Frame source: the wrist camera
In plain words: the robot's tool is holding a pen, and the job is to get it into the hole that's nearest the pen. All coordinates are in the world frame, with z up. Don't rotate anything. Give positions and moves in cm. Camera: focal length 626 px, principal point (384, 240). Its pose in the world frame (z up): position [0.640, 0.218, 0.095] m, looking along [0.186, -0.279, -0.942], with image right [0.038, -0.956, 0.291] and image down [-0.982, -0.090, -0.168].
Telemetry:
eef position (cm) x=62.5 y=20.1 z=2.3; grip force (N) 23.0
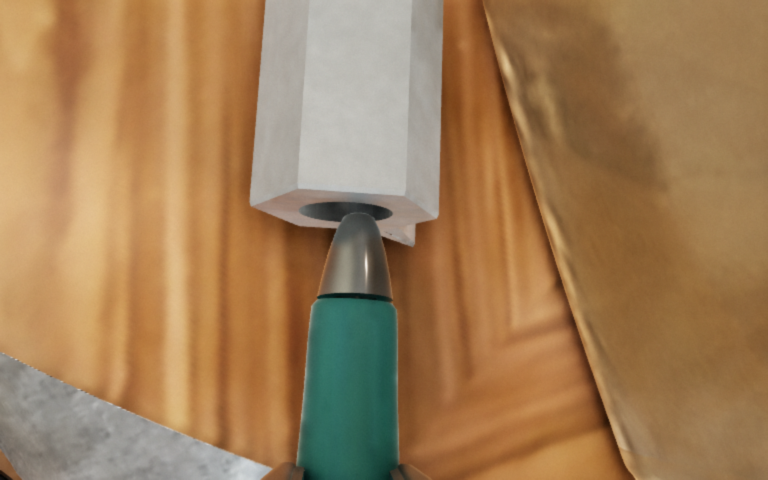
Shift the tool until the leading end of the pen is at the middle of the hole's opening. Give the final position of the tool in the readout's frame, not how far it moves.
x=62.6 y=20.2 z=1.9
